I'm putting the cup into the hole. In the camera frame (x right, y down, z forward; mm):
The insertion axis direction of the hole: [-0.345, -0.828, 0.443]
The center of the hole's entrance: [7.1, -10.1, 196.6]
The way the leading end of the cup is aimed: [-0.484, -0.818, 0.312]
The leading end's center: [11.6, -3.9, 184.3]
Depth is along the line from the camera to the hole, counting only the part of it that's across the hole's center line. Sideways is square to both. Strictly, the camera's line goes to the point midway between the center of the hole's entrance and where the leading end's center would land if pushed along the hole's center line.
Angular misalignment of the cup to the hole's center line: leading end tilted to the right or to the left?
Left
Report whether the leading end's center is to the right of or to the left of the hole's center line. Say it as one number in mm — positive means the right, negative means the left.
+2.3
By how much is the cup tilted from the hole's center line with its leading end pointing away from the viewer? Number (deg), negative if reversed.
-8.4
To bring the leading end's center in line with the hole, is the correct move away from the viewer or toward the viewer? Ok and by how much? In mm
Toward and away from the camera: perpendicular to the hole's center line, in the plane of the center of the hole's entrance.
7.6 mm away
